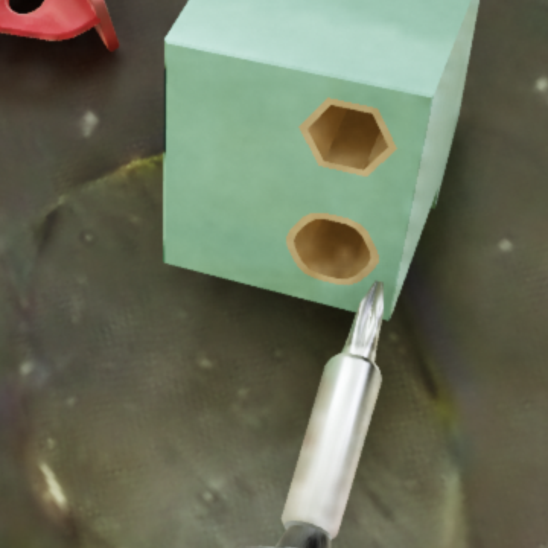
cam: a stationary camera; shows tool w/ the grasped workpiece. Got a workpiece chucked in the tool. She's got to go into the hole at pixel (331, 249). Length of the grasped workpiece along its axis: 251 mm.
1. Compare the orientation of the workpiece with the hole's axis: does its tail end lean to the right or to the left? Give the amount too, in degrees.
5° right
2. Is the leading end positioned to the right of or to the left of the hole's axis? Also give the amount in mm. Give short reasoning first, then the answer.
Leading end at [379, 281], hole at [331, 249]
Gap along the axis ≈ 2.6 mm
Pushed straight in, it lands at [383, 271]
Its miss has a component of 55.8 px to the right
Scale that way ≈ 5.65 px/mm
Offset = 55.8 / 5.65 = 9.9 mm
Final answer: 9.9 mm right
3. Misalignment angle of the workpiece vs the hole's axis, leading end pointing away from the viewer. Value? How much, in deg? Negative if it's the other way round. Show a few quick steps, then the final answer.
Leading end at [379, 281]
50 mm back along its center line: [308, 533]
If it were straight, that would be at [298, 495]
The difference has a component of 39.2 px away from the viewer
At about 3.58 px/mm, that's 39.2 / 3.58 = 10.9 mm
Its tail end leans asin(10.9 / 50) = 13° that way, so its leading end points toward the viewer
Final answer: -13
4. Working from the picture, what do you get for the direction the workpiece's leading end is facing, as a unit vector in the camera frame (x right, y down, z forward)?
[0.33, -0.85, 0.42]
